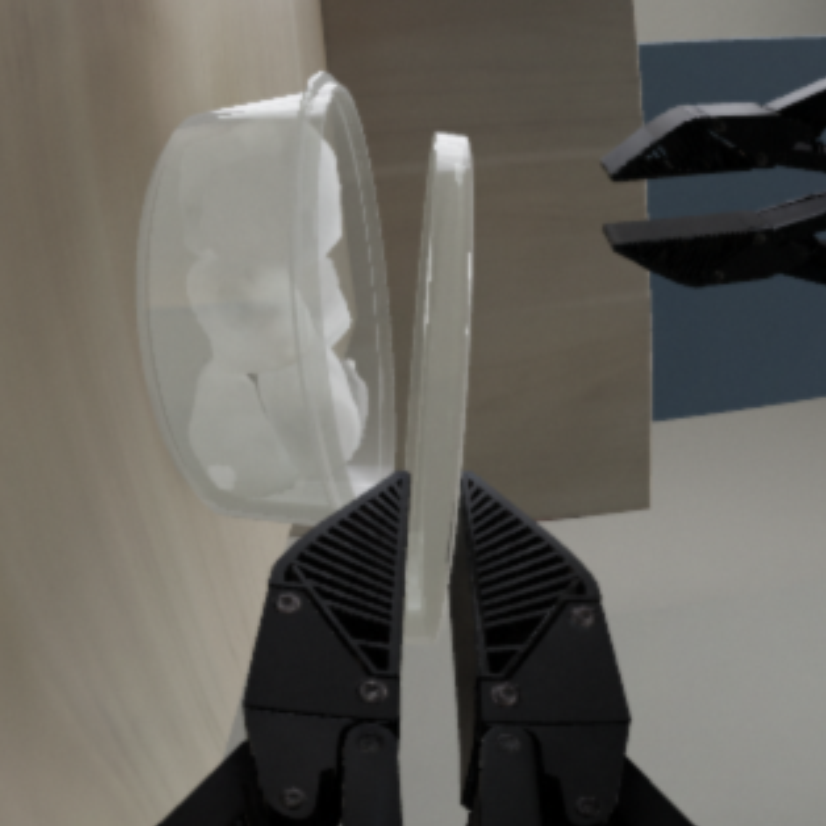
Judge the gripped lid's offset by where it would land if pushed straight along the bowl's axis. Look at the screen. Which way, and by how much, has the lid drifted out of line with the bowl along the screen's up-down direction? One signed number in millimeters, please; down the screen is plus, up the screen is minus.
+26 mm
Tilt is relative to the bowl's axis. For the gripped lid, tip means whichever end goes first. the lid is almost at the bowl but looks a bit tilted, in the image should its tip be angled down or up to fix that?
its tip should be angled down.
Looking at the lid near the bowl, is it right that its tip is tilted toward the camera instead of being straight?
Yes
